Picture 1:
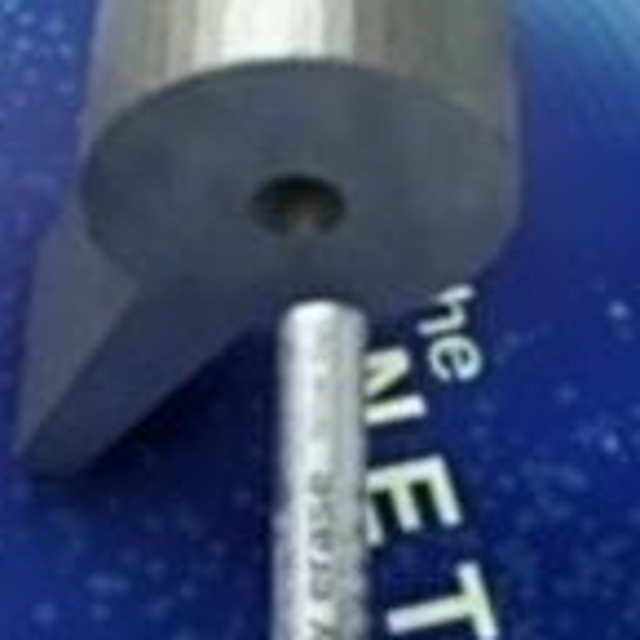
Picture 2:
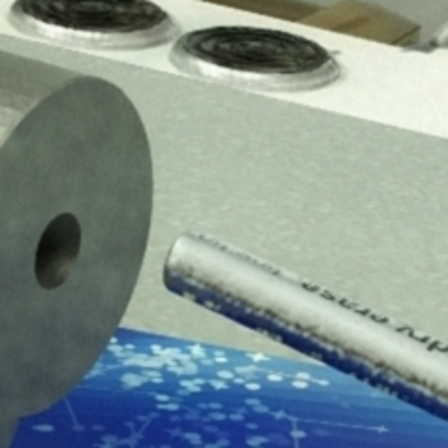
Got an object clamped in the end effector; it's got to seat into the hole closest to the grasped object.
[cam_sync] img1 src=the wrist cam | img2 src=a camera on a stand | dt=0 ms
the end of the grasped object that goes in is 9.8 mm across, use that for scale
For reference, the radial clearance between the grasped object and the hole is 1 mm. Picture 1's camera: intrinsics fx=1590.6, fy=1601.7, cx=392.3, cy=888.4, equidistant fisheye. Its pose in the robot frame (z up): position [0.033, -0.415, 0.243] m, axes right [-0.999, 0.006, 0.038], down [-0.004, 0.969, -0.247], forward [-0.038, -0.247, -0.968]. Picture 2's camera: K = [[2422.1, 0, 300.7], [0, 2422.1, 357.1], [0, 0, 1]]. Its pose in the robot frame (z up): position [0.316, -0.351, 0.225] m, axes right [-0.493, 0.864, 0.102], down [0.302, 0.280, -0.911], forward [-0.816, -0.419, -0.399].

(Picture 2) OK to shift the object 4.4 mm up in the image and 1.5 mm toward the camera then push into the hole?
No. That move goes the wrong way. Tilt the object's tail end 7° up in the image and 4° toward the camera, pivoting on its leading end. Shift the object 4.4 mm down in the image and 1.5 mm toward the camera. Then push it straight in.
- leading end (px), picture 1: (322, 320)
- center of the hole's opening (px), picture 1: (297, 206)
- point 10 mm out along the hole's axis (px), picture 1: (295, 273)
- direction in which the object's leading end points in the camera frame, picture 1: [-0.01, -0.99, 0.11]
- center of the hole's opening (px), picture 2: (57, 251)
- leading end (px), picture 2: (179, 258)
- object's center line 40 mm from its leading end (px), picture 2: (417, 368)
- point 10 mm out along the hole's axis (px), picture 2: (114, 269)
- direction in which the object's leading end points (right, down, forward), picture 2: [-0.85, -0.40, 0.35]
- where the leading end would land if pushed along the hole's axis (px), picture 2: (71, 224)
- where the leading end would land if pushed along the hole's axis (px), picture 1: (325, 189)
